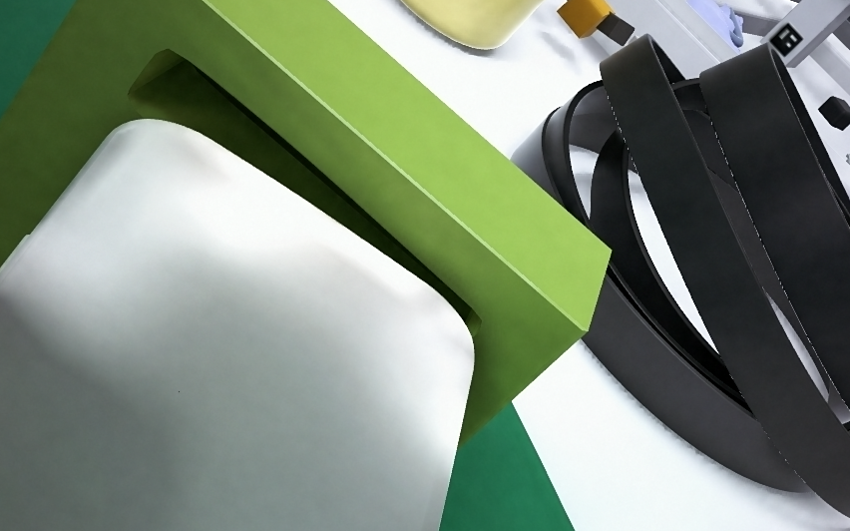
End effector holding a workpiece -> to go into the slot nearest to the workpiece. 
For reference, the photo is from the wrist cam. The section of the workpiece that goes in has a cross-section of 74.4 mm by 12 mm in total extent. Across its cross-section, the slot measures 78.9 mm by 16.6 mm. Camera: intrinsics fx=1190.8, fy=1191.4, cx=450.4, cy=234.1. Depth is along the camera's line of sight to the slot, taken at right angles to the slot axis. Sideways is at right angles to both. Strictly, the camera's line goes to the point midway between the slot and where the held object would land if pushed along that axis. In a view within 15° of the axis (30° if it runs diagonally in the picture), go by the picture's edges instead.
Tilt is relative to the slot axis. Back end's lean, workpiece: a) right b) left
a
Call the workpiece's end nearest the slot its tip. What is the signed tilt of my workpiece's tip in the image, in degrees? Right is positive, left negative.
-11.0°
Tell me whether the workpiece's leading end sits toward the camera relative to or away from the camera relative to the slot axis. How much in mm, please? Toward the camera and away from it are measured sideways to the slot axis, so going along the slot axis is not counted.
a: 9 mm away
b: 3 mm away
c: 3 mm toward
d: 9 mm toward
c
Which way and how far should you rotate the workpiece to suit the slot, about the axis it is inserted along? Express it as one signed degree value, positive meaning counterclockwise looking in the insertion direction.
-1.9°
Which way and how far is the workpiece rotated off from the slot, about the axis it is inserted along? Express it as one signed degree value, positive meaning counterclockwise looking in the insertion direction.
+1.9°
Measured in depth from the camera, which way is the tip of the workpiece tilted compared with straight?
Toward the camera
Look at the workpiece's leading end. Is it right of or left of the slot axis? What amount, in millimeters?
right, 2 mm
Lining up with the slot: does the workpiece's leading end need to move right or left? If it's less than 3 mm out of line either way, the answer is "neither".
neither
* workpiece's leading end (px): (307, 226)
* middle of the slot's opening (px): (306, 209)
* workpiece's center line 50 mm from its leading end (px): (221, 421)
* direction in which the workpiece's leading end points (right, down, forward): [0.15, -0.57, 0.80]
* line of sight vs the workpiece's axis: 38.4°
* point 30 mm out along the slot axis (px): (243, 279)
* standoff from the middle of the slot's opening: 9 mm
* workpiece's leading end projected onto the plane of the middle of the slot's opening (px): (323, 207)
